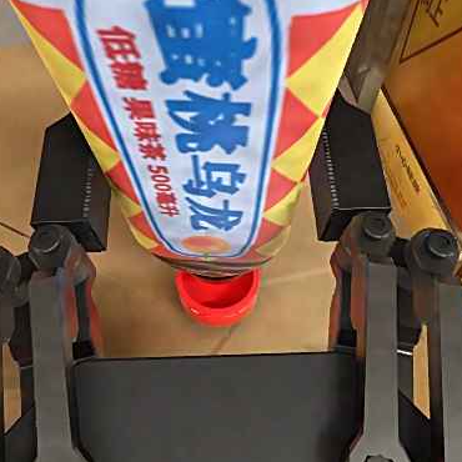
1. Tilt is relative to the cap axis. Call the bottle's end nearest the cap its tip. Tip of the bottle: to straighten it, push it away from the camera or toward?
Toward
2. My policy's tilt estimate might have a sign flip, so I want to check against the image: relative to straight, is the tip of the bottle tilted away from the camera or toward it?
The tip is tilted away from the camera.
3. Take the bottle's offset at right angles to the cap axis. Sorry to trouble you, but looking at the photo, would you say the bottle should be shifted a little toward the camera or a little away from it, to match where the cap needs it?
toward
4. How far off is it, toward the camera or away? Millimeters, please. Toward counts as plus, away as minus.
-9 mm
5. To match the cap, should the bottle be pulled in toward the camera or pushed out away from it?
Pulled in
